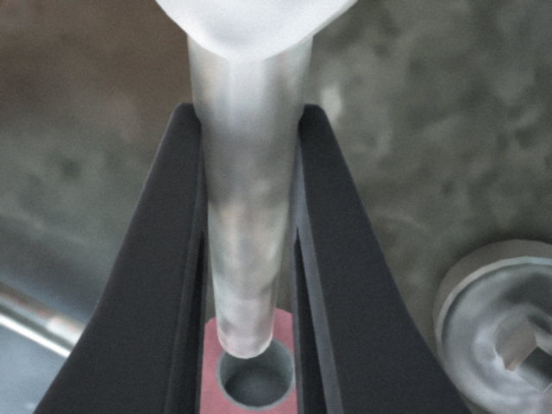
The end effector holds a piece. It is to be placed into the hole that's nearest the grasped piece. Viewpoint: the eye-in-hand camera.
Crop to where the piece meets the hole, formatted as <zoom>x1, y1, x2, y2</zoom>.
<zoom>70, 114, 370, 414</zoom>
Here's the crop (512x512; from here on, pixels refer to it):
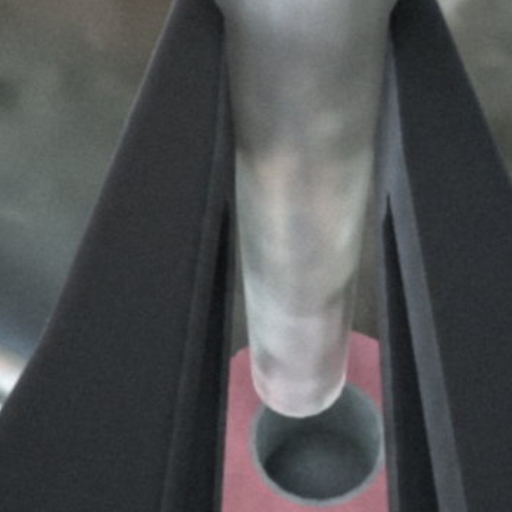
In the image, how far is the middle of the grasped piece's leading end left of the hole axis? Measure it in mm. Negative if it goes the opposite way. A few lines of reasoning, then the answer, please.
Leading end at (298, 375), hole at (318, 438)
Gap along the axis ≈ 14.4 mm
Pushed straight in, it lands at (297, 420)
Its miss has a component of 21.2 px left
Scale that way ≈ 6.9 px/mm
Offset = 21.2 / 6.9 = 3.1 mm
Answer: 3.1
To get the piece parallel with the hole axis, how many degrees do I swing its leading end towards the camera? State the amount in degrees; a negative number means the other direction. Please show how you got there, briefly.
Leading end at (298, 375)
50 mm back along its center line: (302, 195)
If it were straight, that would be at (304, 145)
The difference has a component of 47.8 px towards the camera
At about 8.09 px/mm, that's 47.8 / 8.09 = 5.9 mm
Its tail end leans asin(5.9 / 50) = 7° that way, so its leading end points away from the camera
Answer: 7
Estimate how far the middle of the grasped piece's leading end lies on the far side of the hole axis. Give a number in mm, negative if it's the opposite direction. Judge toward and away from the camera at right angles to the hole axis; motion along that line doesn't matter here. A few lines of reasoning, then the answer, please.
Leading end at (298, 375), hole at (318, 438)
Gap along the axis ≈ 14.4 mm
Pushed straight in, it lands at (297, 420)
Its miss has a component of 16.9 px away from the camera
Scale that way ≈ 6.48 px/mm
Offset = 16.9 / 6.48 = 2.6 mm
Answer: 2.6
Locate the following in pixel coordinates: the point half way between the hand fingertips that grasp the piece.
(306, 19)
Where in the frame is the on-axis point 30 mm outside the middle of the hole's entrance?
(324, 337)
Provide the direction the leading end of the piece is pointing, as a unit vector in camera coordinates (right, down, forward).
[-0.05, 0.52, 0.86]
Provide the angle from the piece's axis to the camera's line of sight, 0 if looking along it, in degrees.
20
